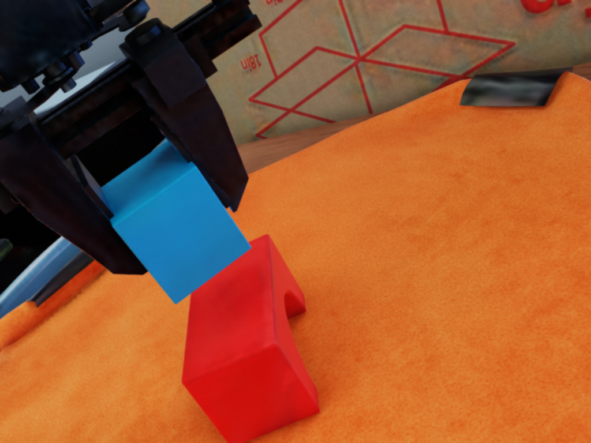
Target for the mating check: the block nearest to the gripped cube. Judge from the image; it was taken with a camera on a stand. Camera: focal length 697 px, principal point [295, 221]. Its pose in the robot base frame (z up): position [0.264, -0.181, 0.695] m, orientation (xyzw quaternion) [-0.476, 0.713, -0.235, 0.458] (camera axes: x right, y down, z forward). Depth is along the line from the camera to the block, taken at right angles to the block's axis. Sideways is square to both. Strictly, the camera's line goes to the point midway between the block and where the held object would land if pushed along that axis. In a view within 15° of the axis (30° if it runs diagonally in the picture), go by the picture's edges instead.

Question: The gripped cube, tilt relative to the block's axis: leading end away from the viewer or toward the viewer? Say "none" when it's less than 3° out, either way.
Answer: none
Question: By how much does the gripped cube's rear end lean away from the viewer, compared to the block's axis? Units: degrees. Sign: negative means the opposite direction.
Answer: -1
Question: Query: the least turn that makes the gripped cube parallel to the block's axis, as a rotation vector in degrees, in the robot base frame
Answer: [2, 2, 0]
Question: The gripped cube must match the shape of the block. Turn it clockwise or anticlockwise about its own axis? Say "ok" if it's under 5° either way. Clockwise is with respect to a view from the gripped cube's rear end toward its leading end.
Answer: clockwise
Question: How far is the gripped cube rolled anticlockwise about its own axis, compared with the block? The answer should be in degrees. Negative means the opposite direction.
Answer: 20
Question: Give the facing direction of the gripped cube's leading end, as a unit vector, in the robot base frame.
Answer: [0.04, -0.04, -1.00]
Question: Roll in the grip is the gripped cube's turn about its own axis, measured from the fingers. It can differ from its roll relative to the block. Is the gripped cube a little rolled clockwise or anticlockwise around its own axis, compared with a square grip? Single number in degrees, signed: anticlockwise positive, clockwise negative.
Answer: 0
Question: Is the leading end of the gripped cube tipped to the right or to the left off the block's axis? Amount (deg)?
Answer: right, 3°
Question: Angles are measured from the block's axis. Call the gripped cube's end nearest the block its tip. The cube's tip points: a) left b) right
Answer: b
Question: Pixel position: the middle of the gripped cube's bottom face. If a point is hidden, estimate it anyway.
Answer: [200, 255]
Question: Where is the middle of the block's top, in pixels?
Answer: [228, 299]
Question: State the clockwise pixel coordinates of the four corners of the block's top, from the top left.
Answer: [192, 265], [268, 232], [275, 342], [179, 382]
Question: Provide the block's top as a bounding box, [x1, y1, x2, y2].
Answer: [179, 232, 275, 382]
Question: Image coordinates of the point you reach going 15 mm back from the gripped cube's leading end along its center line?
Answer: [172, 218]
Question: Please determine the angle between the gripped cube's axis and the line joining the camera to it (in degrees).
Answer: 62°
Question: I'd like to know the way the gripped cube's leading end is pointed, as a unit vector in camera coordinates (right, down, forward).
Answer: [0.46, 0.74, 0.50]
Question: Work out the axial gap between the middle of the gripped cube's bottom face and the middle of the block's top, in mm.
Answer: 17.7 mm
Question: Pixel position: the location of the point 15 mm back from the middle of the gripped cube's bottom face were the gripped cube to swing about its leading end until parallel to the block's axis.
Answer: [174, 216]
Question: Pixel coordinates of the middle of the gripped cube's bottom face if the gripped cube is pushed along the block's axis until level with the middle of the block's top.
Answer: [228, 299]
